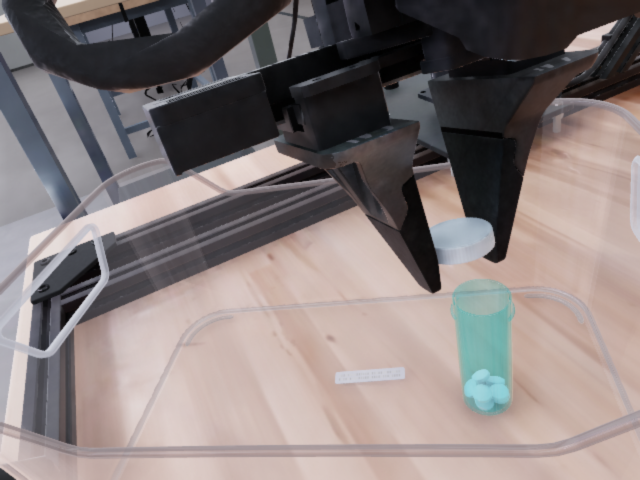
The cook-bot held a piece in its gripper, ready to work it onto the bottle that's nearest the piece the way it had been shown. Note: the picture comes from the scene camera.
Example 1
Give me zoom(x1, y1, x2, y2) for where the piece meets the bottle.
zoom(390, 210, 540, 360)
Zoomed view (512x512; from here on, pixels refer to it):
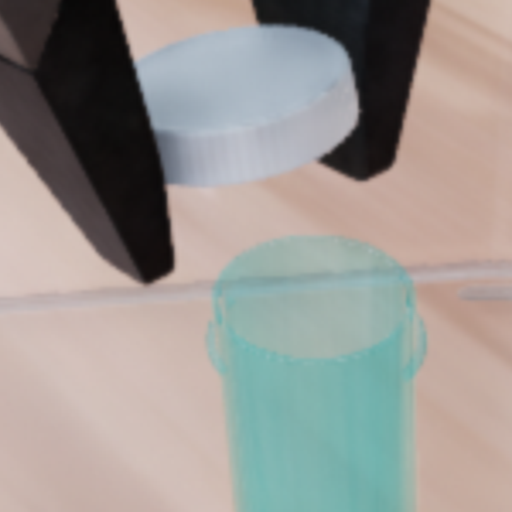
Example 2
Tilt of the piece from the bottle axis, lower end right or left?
right
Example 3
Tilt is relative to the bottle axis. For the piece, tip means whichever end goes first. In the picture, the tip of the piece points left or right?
right
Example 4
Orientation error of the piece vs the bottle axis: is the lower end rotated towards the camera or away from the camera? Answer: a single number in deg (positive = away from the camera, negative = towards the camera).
-9
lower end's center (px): [235, 128]
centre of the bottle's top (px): [312, 295]
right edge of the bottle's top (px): [417, 291]
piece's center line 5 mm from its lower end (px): [226, 88]
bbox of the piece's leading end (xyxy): [116, 74, 359, 189]
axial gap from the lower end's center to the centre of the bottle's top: 23.5 mm
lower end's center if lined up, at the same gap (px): [302, 132]
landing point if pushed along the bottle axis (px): [248, 289]
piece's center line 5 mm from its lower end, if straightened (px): [232, 91]
